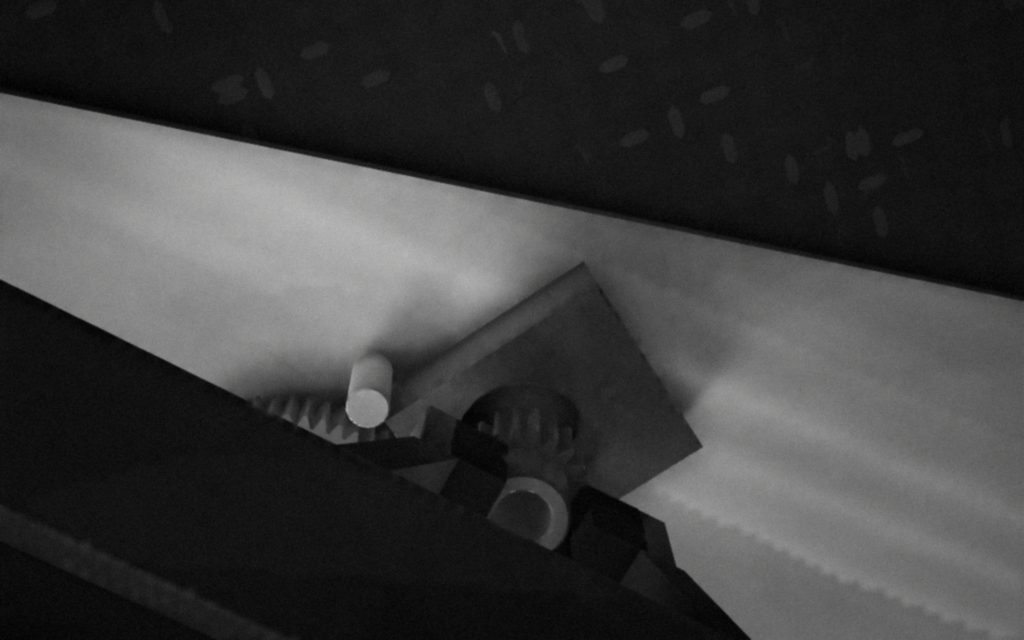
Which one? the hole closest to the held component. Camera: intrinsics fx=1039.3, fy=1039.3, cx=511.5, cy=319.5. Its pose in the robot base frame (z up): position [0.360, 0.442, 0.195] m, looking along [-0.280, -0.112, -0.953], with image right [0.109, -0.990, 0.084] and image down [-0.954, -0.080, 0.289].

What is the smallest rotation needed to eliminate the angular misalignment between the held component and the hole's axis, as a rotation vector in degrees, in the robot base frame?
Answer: [6, 0, 0]
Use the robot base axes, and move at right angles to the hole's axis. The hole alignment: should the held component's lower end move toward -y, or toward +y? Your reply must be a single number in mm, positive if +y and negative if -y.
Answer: 0
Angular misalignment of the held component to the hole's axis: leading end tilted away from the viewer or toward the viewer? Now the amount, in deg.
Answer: away, 1.9°
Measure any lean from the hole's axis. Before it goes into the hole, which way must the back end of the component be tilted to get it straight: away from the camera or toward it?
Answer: The back end must be tilted 1.9° away from the camera.
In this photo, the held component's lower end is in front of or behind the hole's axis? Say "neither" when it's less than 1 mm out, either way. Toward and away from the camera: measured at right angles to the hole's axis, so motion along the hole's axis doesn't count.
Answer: behind
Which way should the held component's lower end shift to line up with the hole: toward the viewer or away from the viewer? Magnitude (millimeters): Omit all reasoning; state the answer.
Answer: toward, 3 mm
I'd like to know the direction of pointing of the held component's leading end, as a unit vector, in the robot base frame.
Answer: [0.00, -0.10, -1.00]
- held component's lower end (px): (522, 466)
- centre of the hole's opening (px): (521, 445)
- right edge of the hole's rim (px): (587, 430)
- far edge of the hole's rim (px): (535, 504)
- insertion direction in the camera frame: [-0.08, -0.29, 0.95]
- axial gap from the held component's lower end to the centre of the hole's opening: 3 mm
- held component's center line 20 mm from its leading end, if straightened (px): (534, 518)
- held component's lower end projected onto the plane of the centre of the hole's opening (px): (521, 459)
